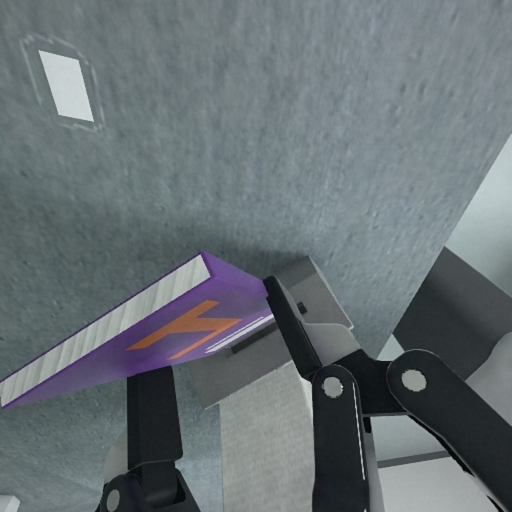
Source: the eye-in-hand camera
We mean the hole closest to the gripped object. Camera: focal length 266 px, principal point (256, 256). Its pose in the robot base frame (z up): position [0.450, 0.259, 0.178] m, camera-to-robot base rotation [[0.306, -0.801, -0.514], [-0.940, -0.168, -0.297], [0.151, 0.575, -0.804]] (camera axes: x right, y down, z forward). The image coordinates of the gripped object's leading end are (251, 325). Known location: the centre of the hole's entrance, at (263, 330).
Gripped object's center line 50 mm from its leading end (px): (216, 327)
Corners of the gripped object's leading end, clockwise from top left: (208, 344), (291, 295), (297, 305), (212, 354)
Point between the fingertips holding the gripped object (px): (206, 315)
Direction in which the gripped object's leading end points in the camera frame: [0.29, 0.23, 0.93]
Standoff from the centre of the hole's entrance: 15.2 mm
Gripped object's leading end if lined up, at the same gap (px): (256, 329)
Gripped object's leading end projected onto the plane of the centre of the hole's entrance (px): (258, 327)

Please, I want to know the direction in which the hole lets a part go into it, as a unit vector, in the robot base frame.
[-0.61, -0.61, -0.51]

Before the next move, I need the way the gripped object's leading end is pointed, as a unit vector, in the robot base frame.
[-0.57, -0.59, -0.57]

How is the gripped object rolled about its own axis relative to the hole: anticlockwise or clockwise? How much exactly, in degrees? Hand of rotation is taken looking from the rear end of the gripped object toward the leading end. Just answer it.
Clockwise, 0.7°

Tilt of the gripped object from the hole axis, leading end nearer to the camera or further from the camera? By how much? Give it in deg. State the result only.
Further, 1.6°

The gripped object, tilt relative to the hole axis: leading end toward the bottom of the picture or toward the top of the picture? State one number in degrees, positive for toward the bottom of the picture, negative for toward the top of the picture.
-4.1

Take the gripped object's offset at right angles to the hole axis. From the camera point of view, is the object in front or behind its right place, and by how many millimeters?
Behind, 3.7 mm

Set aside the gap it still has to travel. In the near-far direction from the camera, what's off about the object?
It's too far from the camera.
